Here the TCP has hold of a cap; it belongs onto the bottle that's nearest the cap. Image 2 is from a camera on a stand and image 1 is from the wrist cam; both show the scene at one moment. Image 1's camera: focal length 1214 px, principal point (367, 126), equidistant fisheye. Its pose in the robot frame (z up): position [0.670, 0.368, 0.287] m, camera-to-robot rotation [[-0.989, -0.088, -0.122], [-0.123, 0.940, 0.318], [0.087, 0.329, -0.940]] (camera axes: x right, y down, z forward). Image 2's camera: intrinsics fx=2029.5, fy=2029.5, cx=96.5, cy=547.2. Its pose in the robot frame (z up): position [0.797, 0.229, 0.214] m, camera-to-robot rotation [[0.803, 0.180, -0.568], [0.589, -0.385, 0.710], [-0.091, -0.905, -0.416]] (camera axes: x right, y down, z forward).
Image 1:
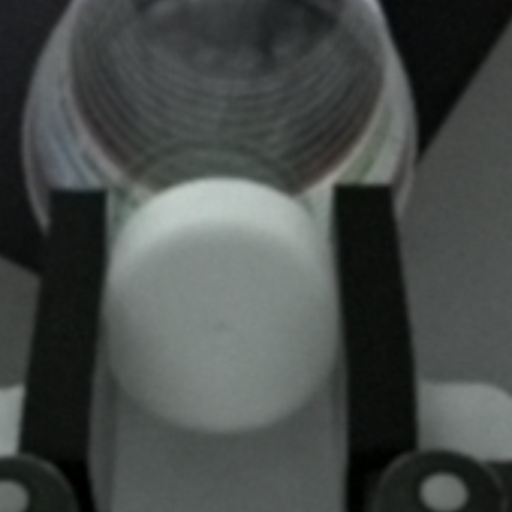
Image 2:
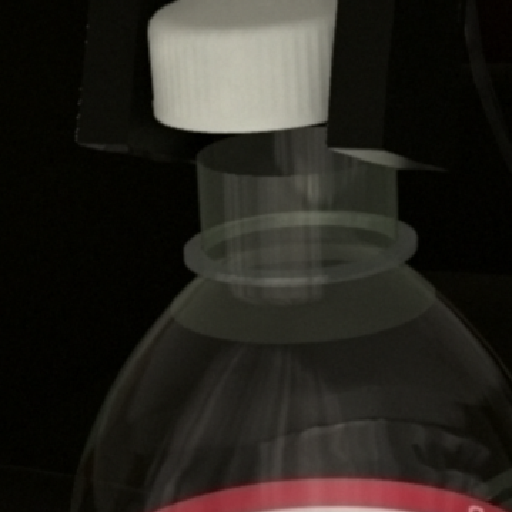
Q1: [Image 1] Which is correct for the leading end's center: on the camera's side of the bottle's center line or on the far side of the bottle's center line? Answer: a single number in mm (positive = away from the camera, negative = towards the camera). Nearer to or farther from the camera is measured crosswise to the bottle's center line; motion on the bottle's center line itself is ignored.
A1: -1.7
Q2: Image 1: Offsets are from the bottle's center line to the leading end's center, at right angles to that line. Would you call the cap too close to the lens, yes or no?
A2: Yes
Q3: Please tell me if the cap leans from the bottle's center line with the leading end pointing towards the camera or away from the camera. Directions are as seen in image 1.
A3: Away
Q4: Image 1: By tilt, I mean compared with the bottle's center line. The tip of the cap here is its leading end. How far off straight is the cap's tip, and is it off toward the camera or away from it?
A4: 2.1°, away from the camera
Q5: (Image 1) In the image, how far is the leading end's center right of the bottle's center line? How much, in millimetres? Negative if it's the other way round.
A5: +2.1
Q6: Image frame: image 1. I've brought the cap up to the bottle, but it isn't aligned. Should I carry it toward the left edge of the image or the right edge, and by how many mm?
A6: The left edge, 2.1 mm
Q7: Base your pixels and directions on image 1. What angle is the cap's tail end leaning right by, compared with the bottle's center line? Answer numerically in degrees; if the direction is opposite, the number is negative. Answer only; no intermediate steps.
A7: +0.5
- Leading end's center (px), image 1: (222, 290)
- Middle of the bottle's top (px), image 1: (208, 240)
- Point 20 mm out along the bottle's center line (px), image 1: (203, 312)
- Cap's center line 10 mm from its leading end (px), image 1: (221, 328)
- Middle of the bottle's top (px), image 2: (299, 240)
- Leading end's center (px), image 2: (270, 99)
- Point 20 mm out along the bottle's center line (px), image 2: (291, 75)
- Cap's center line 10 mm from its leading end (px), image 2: (263, 14)
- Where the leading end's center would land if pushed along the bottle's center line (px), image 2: (278, 242)
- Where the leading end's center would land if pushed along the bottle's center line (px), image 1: (225, 229)
